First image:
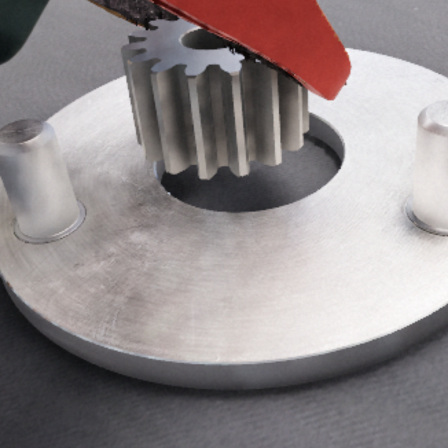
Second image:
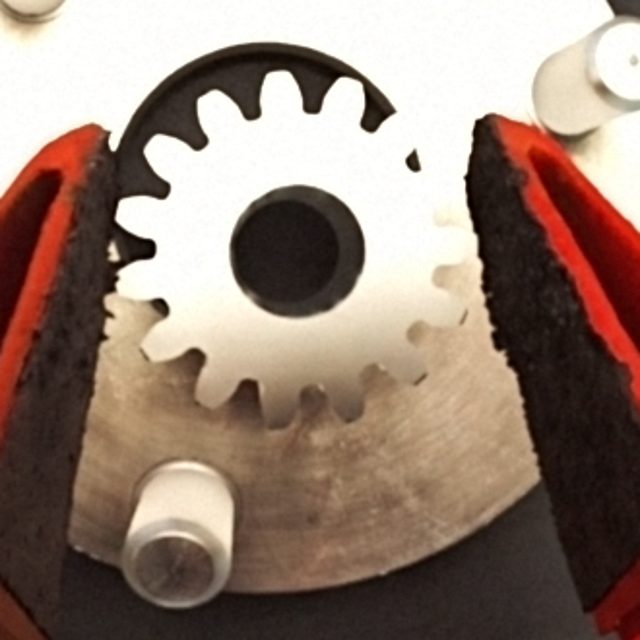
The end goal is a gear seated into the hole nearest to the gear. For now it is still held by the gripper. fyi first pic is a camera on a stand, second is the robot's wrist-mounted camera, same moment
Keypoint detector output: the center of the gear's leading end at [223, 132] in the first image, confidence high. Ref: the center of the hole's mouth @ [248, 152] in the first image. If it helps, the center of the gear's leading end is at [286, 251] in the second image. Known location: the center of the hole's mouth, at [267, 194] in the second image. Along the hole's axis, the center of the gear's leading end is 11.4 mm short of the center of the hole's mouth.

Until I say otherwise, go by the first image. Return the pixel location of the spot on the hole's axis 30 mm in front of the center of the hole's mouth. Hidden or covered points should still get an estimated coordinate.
[237, 49]
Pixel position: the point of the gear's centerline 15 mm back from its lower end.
[217, 77]
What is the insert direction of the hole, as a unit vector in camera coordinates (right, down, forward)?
[0.11, 0.83, 0.55]
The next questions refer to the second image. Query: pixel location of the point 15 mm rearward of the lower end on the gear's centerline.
[292, 251]
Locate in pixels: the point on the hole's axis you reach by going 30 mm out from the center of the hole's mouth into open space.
[274, 186]
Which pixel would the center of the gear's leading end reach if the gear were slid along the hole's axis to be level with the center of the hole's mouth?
[282, 249]
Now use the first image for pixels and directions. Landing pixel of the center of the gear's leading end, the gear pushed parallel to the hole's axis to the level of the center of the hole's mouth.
[228, 169]
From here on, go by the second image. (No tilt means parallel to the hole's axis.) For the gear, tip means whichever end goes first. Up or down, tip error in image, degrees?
Down 2°
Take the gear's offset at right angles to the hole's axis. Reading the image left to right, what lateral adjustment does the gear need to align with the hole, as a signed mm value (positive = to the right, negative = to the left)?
-2 mm
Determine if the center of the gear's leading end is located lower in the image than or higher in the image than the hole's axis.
Lower
